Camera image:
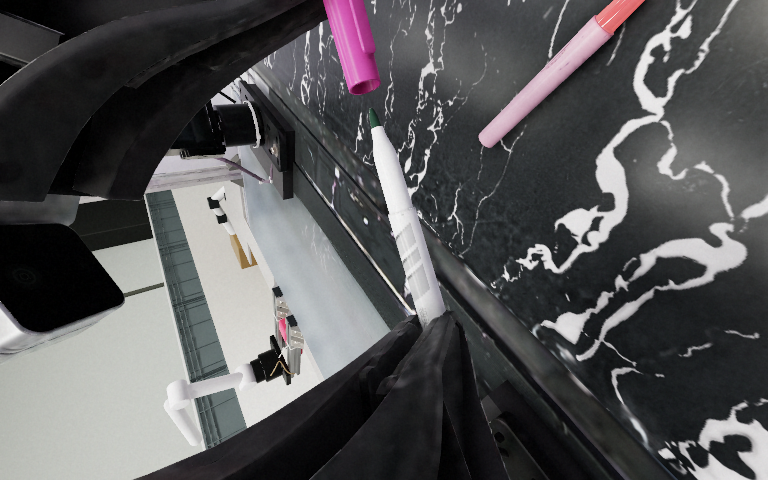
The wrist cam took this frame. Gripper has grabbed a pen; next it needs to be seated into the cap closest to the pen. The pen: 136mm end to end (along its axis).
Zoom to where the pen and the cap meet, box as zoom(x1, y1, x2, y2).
zoom(300, 70, 440, 210)
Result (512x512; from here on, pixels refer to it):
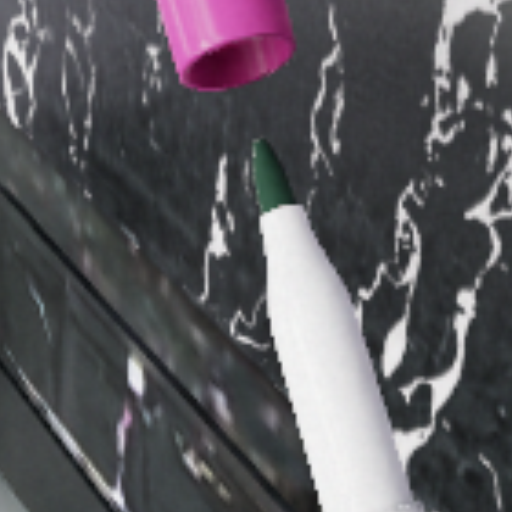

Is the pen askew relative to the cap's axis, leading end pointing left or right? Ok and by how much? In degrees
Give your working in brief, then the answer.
Leading end at (259, 139)
30 mm back along its center line: (352, 453)
If it were straight, that would be at (345, 455)
The difference has a component of 7.8 px right
At about 10.58 px/mm, that's 7.8 / 10.58 = 0.7 mm
Its back end leans asin(0.7 / 30) = 1° that way, so its leading end points left
Answer: left, 1°

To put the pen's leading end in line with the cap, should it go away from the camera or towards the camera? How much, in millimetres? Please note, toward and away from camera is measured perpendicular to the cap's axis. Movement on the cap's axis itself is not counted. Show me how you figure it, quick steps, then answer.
Leading end at (259, 139), cap at (238, 63)
Gap along the axis ≈ 5.7 mm
Pushed straight in, it lands at (242, 77)
Its miss has a component of 14.3 px away from the camera
Scale that way ≈ 4.26 px/mm
Offset = 14.3 / 4.26 = 3.4 mm
Answer: towards, 3.4 mm

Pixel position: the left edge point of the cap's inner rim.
(188, 79)

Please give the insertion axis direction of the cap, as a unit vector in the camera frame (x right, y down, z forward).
[-0.27, -0.96, -0.08]

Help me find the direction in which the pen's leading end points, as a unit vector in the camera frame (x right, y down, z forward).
[-0.29, -0.95, -0.10]
